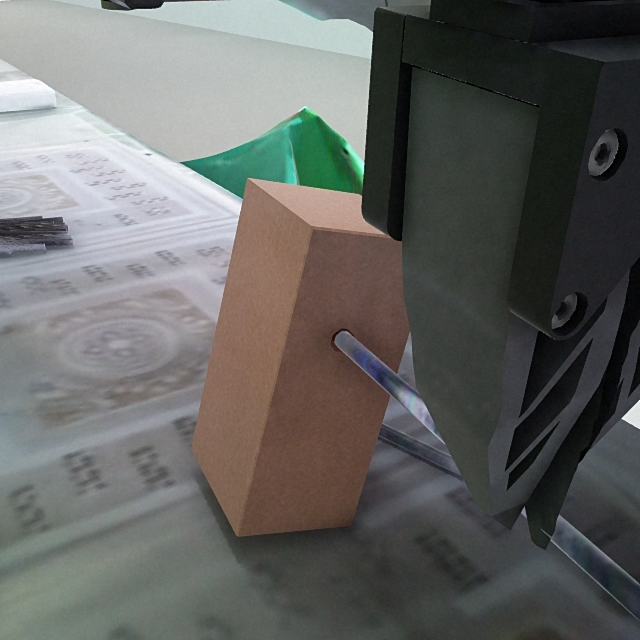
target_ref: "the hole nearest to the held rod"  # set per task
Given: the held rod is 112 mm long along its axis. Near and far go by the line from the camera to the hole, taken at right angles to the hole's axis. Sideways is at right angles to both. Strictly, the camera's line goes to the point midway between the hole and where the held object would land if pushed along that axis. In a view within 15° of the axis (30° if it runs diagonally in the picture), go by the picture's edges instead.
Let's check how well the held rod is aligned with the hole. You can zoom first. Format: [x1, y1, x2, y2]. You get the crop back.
[310, 310, 410, 410]
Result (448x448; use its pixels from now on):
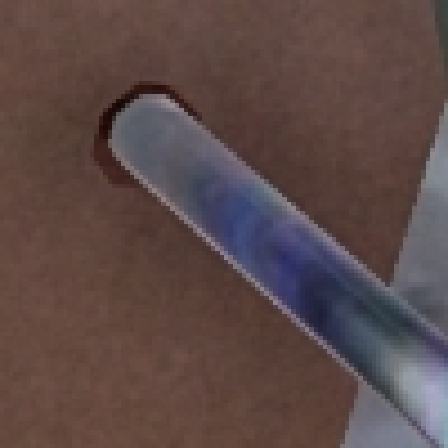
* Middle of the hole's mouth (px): (146, 135)
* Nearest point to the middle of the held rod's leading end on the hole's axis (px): (158, 147)
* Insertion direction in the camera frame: [-0.42, -0.41, 0.81]
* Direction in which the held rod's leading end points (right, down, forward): [-0.50, -0.44, 0.75]
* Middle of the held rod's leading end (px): (143, 129)
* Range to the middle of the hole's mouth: 20.4 cm
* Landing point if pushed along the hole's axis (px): (130, 117)

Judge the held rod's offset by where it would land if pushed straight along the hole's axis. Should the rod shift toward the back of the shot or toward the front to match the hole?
Toward the back
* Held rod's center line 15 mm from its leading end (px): (283, 253)
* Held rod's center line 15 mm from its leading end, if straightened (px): (264, 246)

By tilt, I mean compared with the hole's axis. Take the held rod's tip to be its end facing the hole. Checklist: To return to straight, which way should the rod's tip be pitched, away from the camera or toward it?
The tip should be pitched 5° away from the camera.

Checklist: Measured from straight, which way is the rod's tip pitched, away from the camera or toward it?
The tip is pitched 5° toward the camera.
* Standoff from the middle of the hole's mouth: 2 mm
